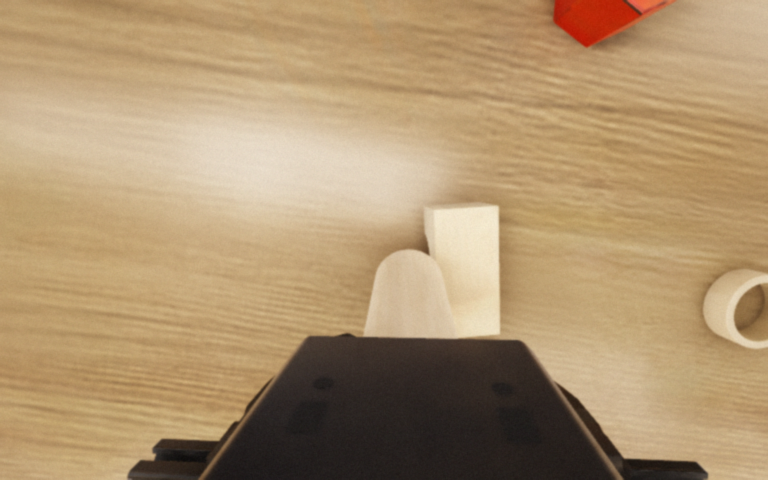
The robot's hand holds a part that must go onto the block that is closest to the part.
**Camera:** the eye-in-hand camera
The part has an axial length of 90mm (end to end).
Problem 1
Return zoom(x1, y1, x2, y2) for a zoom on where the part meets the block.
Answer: zoom(250, 100, 550, 400)
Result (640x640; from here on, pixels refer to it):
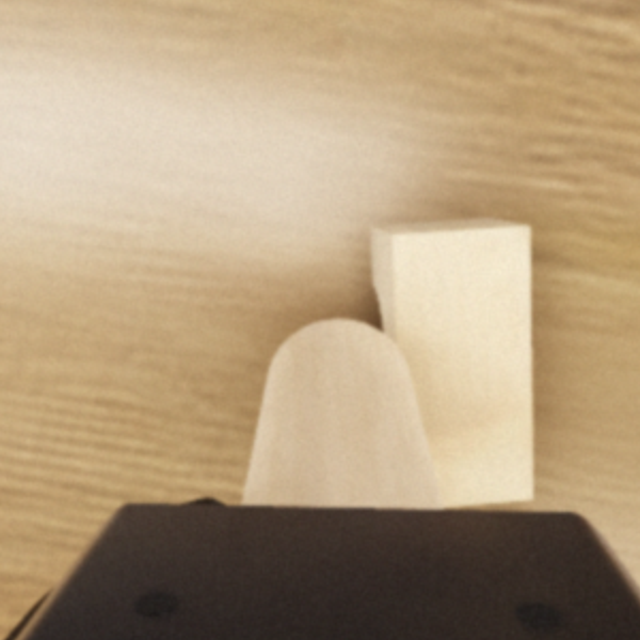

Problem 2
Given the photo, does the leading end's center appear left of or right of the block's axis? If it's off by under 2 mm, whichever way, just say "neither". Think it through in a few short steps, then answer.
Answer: Leading end at (338, 385), block at (465, 371)
Gap along the axis ≈ 5.5 mm
Pushed straight on, it lands at (335, 379)
Its miss has a component of 129.7 px left
Scale that way ≈ 4.6 px/mm
Offset = 129.7 / 4.6 = 28.2 mm
Final answer: left

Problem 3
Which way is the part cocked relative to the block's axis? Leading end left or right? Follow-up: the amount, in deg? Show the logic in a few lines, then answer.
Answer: Leading end at (338, 385)
30 mm back along its center line: (340, 450)
If it were straight, that would be at (359, 430)
The difference has a component of 18.2 px left
At about 5.71 px/mm, that's 18.2 / 5.71 = 3.2 mm
Its back end leans asin(3.2 / 30) = 6° that way, so its leading end points right
Final answer: right, 6 degrees

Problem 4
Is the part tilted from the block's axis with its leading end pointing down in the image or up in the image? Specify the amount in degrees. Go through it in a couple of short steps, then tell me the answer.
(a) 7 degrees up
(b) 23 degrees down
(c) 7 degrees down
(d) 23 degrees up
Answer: Leading end at (338, 385)
30 mm back along its center line: (340, 450)
If it were straight, that would be at (359, 430)
The difference has a component of 20.4 px down in the image
At about 5.53 px/mm, that's 20.4 / 5.53 = 3.7 mm
Its back end leans asin(3.7 / 30) = 7° that way, so its leading end points up in the image
Final answer: a

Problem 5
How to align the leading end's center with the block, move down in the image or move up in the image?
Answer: up

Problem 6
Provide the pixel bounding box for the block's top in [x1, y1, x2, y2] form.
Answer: [391, 224, 535, 511]

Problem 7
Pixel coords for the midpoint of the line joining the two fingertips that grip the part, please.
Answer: (346, 600)

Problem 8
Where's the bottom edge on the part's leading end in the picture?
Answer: (337, 450)

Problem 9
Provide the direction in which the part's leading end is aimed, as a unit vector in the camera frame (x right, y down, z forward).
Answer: [0.05, -0.28, 0.96]

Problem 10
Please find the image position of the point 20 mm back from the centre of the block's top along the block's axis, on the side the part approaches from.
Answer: (493, 396)
